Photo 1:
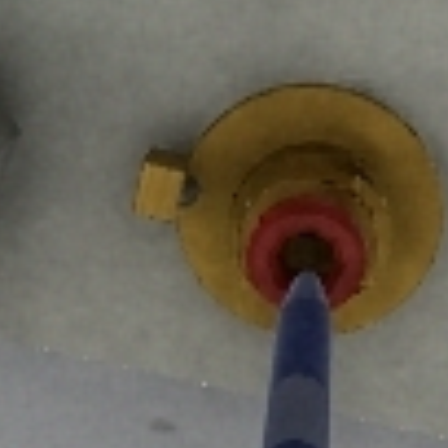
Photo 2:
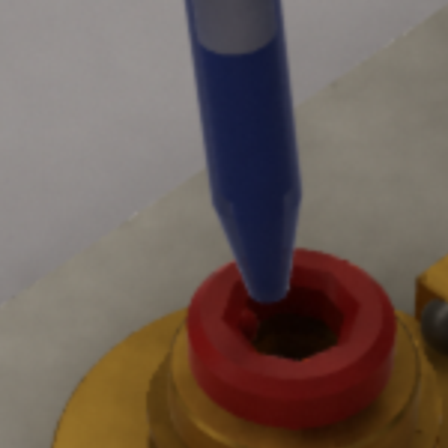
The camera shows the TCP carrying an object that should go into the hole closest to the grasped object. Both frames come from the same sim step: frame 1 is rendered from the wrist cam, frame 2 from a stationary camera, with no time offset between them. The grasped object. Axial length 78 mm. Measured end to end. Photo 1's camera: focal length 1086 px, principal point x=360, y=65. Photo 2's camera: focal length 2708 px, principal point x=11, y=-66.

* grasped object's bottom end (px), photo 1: x=307, y=280
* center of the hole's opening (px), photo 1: x=306, y=263
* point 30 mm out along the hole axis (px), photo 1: x=296, y=362
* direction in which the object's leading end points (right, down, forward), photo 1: [-0.01, -0.33, 0.95]
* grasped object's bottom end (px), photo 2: x=268, y=291
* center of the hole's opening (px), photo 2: x=290, y=311
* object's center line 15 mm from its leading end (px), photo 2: x=251, y=155
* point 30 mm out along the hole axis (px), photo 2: x=292, y=43
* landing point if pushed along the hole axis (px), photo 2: x=268, y=305
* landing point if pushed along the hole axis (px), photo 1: x=308, y=276
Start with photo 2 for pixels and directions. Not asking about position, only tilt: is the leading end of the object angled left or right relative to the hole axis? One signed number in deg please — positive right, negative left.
5
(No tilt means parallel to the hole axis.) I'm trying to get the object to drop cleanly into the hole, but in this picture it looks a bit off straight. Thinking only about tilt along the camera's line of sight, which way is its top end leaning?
Away from the camera
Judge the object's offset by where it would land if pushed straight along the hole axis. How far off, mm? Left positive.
2 mm
